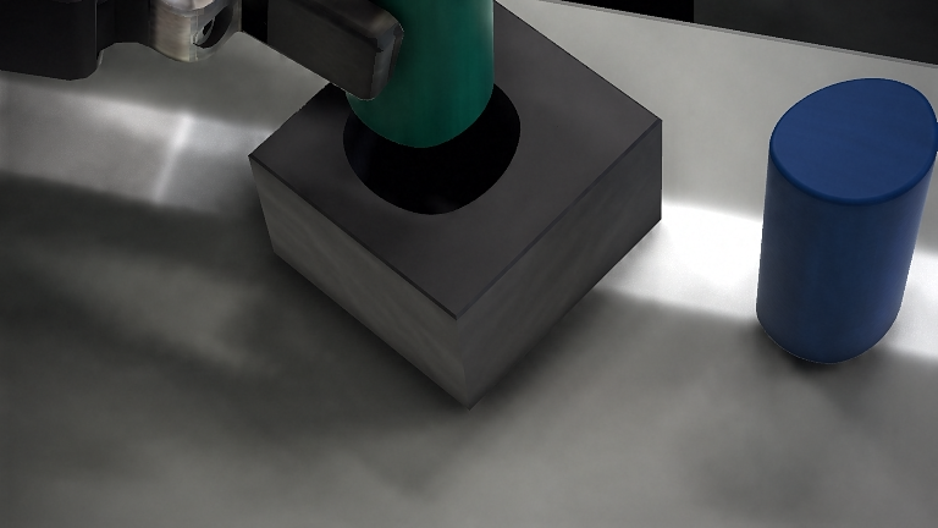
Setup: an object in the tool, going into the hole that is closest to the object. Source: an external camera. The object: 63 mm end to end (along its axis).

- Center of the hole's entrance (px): (431, 137)
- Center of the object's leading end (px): (419, 88)
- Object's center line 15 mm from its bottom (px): (416, 38)
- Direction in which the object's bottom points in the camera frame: [0.02, 0.55, 0.83]
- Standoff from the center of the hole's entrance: 6.0 mm
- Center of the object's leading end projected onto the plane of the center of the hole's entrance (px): (422, 106)

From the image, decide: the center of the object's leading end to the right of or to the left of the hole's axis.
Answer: Left

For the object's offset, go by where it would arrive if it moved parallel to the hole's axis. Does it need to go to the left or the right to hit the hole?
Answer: right

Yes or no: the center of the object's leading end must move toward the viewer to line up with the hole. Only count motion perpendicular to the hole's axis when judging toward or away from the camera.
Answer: Yes

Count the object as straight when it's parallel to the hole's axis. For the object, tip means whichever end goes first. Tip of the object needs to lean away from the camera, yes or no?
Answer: Yes

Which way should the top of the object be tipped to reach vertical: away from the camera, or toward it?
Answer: toward
